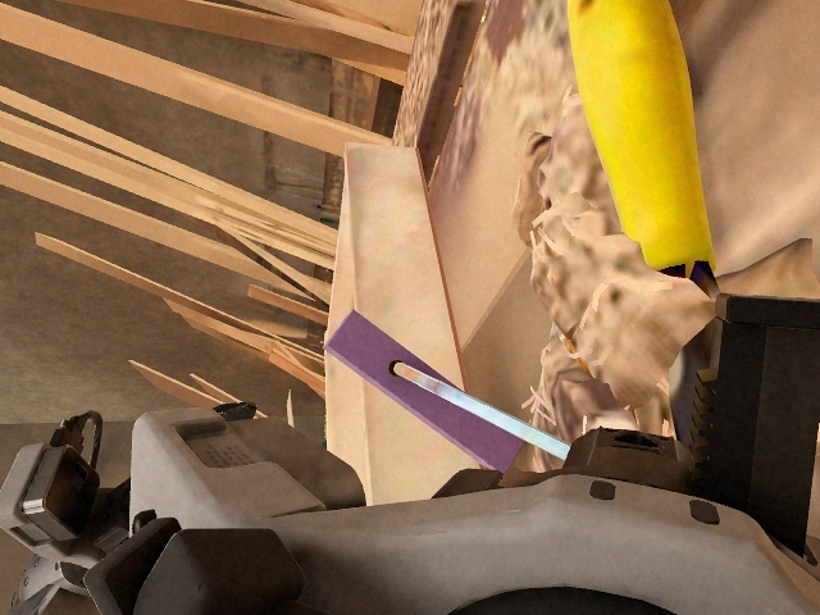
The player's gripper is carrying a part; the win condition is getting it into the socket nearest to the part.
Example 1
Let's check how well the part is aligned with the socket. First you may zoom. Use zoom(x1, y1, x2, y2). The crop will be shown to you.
zoom(320, 280, 450, 410)
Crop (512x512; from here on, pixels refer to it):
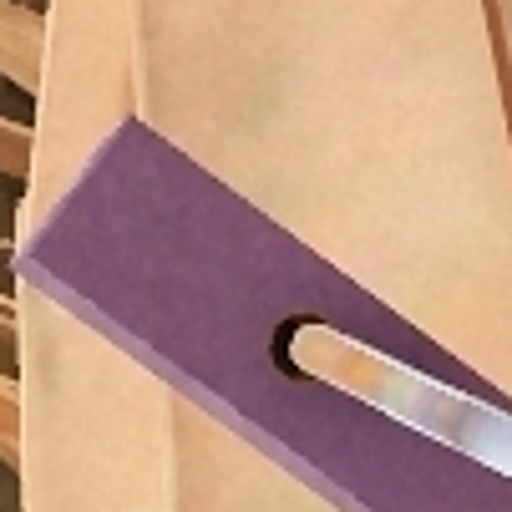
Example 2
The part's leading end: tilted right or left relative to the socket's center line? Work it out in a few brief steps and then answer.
Leading end at (307, 344)
50 mm back along its center line: (475, 428)
If it were straight, that would be at (394, 338)
The difference has a component of 85.5 px right
At about 8.45 px/mm, that's 85.5 / 8.45 = 10.1 mm
Its tail end leans asin(10.1 / 50) = 12° that way, so its leading end points left
=> Left
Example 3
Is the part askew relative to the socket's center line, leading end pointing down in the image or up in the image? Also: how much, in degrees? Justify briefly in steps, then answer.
Leading end at (307, 344)
50 mm back along its center line: (475, 428)
If it were straight, that would be at (394, 338)
The difference has a component of 89.9 px down in the image
At about 8.81 px/mm, that's 89.9 / 8.81 = 10.2 mm
Its tail end leans asin(10.2 / 50) = 12° that way, so its leading end points up in the image
=> 12 degrees up
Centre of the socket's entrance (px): (304, 347)
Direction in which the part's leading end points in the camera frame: [-0.41, -0.09, 0.91]
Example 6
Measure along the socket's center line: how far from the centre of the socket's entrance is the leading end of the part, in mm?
Can't tell exactly when looking along the axis: roughly 0 to 15 mm. A look from the side would help.
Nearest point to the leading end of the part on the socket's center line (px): (305, 347)
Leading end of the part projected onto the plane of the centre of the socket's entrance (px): (306, 344)
